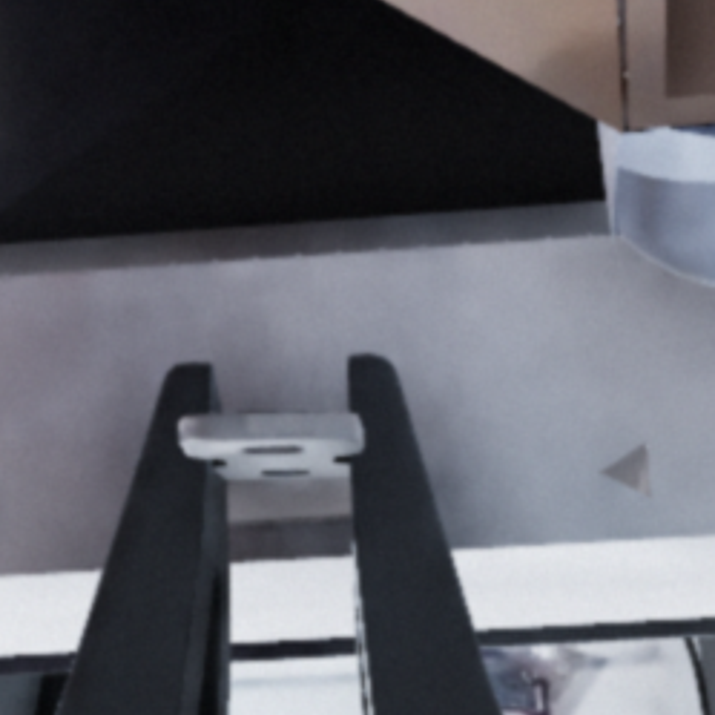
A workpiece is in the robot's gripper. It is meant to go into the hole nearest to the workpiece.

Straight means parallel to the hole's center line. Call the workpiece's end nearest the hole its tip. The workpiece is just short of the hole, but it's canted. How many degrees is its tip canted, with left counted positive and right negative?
+8°
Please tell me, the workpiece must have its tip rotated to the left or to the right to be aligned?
To the right.
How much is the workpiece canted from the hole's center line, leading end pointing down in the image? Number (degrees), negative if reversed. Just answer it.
-10
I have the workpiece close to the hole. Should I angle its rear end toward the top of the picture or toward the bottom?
Top
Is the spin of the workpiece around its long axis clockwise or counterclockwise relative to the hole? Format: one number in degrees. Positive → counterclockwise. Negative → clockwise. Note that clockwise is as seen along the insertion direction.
-1
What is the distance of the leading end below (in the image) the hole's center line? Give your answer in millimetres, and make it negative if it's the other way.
-1
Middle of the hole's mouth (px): [260, 492]
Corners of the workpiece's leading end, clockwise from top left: [226, 459], [349, 456], [350, 477], [227, 480]
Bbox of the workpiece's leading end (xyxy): [226, 456, 350, 480]
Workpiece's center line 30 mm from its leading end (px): [273, 437]
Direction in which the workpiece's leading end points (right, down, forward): [-0.06, 0.11, 0.99]
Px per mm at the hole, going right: 11.3
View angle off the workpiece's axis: 4°
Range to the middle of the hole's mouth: 14.5 cm
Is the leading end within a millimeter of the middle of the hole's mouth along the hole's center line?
No
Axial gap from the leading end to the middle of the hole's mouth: 5 mm
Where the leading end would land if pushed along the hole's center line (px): [297, 481]
